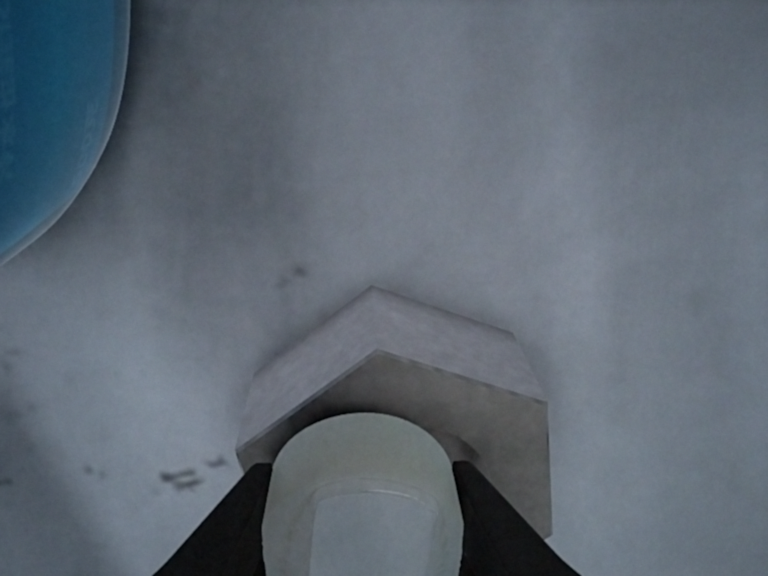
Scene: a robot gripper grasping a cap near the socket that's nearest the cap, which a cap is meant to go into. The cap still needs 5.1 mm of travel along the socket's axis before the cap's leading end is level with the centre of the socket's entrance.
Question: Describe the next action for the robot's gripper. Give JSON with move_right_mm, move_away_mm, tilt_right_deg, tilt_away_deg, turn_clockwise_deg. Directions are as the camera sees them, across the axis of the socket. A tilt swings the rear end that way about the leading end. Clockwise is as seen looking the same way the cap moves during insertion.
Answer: {"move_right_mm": 7.1, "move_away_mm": 8.4, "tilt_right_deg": 1, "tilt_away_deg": -2, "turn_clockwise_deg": 0}
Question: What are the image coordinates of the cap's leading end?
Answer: [362, 485]
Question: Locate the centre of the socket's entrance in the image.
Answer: [402, 497]
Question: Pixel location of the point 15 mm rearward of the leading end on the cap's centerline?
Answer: [363, 558]
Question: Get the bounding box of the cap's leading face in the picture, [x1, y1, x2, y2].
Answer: [270, 412, 452, 549]
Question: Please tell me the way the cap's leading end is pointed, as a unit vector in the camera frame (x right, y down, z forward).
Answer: [-0.04, -0.45, 0.89]
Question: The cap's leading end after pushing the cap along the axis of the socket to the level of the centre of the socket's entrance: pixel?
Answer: [361, 465]
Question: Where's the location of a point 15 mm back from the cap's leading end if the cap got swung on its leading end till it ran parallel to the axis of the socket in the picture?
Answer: [364, 556]
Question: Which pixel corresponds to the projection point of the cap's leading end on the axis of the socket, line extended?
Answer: [405, 517]
